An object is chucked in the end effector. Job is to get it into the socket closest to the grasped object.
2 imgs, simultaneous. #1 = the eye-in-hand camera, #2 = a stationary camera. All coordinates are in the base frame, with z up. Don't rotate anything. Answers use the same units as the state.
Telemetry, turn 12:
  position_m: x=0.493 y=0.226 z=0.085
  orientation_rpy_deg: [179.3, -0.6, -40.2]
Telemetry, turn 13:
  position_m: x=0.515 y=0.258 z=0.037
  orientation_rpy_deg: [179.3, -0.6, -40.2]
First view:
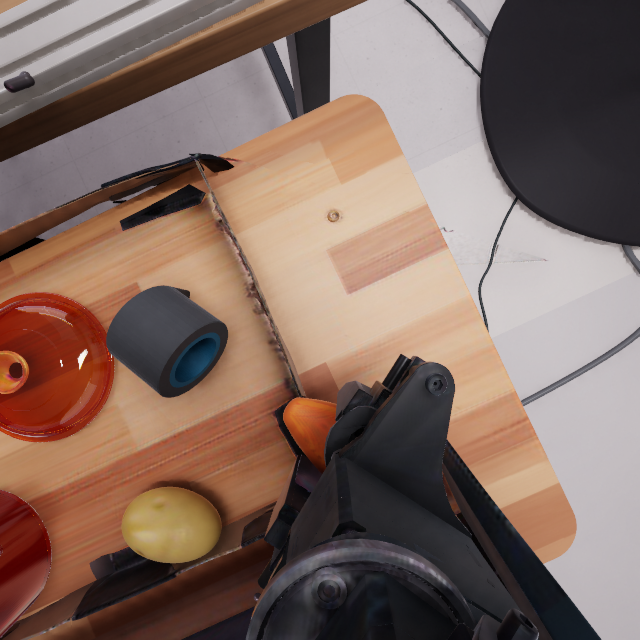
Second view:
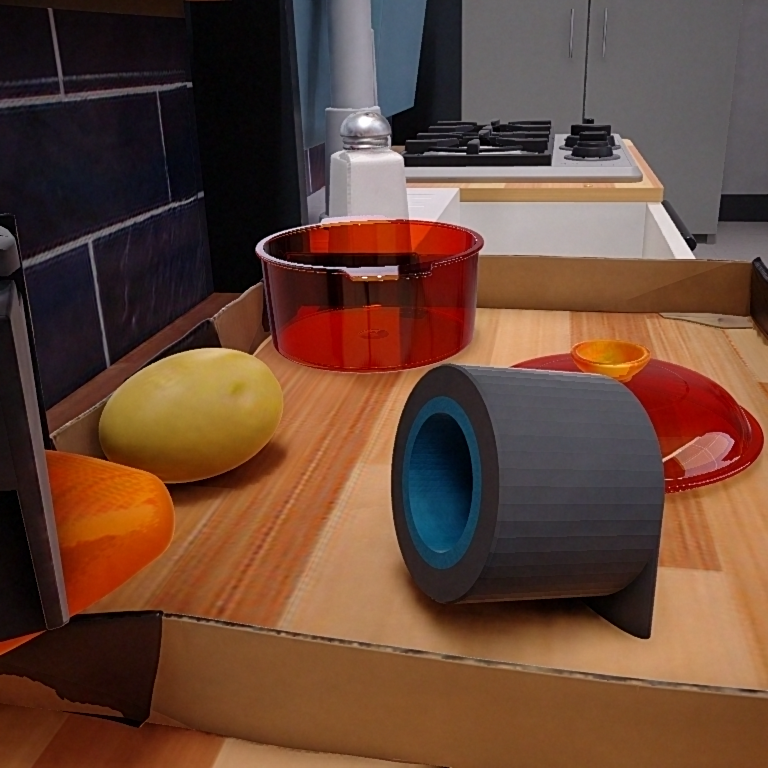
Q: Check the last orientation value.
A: [179.3, -0.6, -40.2]
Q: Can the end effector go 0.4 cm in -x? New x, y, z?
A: x=0.511 y=0.258 z=0.037
